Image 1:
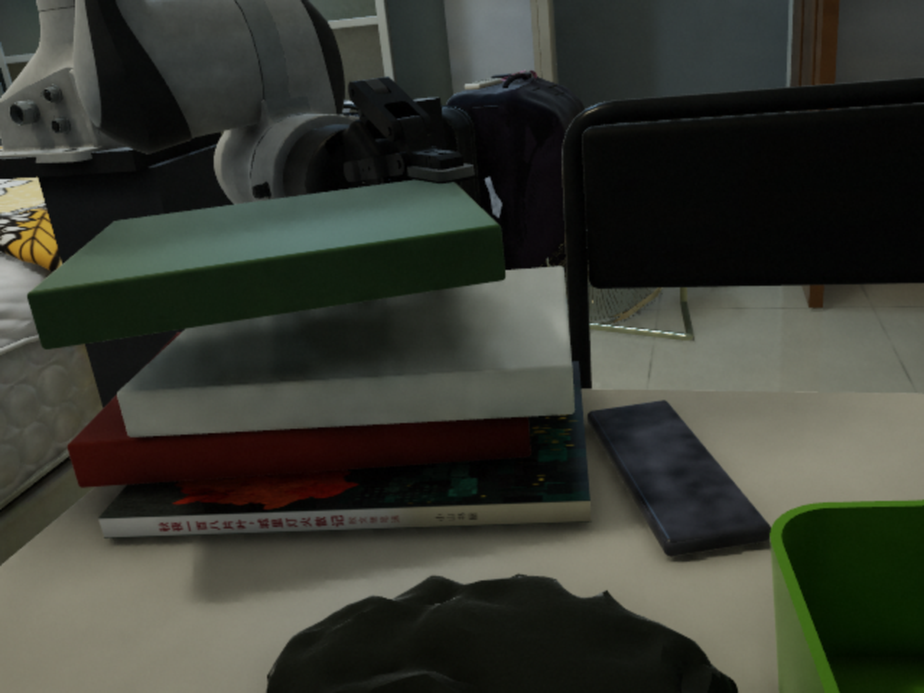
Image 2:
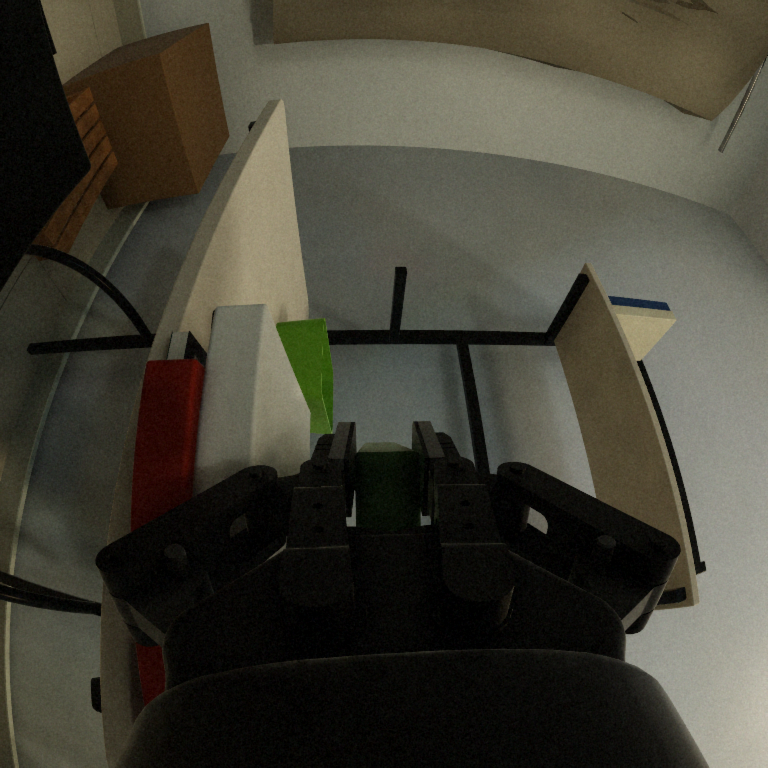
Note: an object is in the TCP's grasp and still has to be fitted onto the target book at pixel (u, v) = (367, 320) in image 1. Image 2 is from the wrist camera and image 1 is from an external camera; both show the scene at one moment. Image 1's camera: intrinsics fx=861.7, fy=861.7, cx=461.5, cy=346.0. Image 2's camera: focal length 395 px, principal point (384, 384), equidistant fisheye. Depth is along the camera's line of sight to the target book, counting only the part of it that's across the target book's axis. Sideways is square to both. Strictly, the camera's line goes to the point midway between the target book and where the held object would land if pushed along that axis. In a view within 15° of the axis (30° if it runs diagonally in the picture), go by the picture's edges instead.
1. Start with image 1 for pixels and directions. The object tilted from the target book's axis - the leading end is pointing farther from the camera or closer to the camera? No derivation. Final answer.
closer
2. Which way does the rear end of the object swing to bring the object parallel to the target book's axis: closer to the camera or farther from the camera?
closer
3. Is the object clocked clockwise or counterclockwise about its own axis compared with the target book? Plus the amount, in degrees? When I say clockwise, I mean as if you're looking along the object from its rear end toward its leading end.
14° counterclockwise
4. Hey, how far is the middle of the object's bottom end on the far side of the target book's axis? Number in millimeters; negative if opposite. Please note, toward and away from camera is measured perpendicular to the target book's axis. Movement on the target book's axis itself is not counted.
-15.2
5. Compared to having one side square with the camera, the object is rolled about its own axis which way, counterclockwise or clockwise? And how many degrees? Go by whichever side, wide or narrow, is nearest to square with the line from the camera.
4° clockwise
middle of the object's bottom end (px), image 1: (287, 270)
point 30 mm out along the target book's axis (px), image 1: (358, 263)
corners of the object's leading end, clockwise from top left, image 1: (123, 263), (453, 216), (507, 281), (41, 351)
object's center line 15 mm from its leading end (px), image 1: (281, 239)
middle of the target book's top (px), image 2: (291, 557)
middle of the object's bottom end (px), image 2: (364, 603)
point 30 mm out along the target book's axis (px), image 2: (351, 557)
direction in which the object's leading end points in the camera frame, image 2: [-1.00, 0.01, -0.03]
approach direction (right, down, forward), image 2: [-1.00, 0.01, -0.06]
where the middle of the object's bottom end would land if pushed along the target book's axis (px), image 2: (300, 603)
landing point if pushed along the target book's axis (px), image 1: (300, 341)
